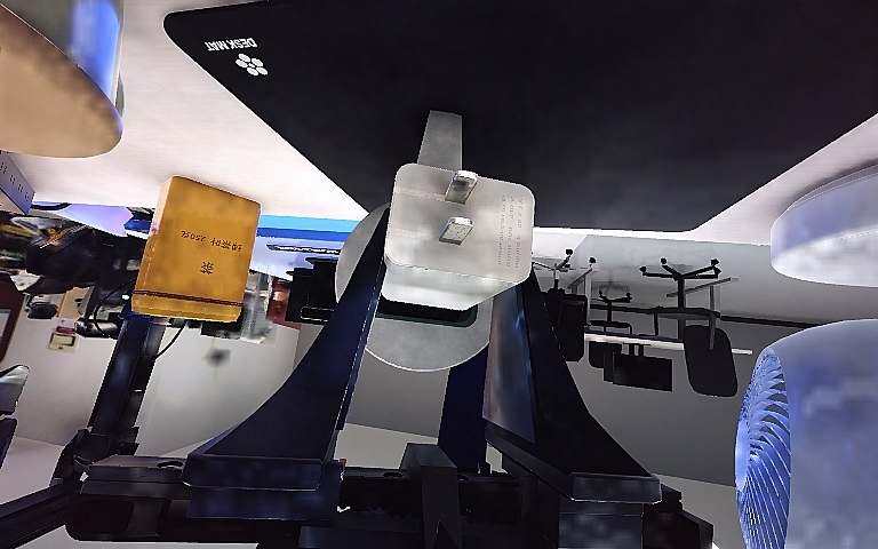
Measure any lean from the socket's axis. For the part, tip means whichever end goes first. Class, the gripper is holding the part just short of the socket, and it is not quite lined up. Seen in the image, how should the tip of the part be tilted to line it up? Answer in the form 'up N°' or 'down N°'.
up 4°

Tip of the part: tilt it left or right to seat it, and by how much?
Right by 3°

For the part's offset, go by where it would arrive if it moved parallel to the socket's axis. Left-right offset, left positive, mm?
-1.4 mm

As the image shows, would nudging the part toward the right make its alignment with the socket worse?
Yes

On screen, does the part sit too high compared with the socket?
Yes
